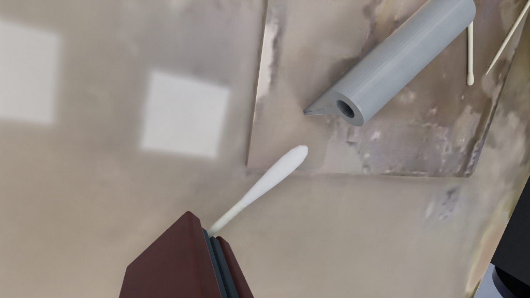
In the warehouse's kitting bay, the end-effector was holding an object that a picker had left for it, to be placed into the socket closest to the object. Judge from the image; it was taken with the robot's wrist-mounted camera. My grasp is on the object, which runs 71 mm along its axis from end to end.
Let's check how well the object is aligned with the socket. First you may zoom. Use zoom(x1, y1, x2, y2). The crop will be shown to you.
zoom(200, 40, 400, 240)
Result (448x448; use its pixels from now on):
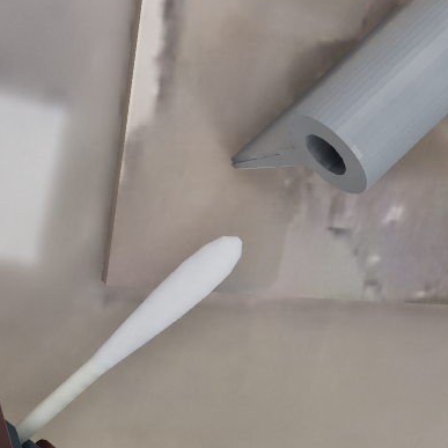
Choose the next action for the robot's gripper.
Tilt the object's tail end 2° toward the viewer, pivoting on its leading end. Move the object 2 mm toward the viewer. Then slide it straight in.
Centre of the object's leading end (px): (239, 239)
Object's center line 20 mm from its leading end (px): (113, 351)
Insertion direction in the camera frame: [0.73, -0.67, 0.08]
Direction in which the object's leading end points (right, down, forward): [0.75, -0.66, 0.04]
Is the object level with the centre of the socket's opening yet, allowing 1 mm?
No
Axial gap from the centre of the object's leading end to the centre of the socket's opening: 14 mm
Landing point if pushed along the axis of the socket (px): (322, 162)
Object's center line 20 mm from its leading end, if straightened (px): (115, 355)
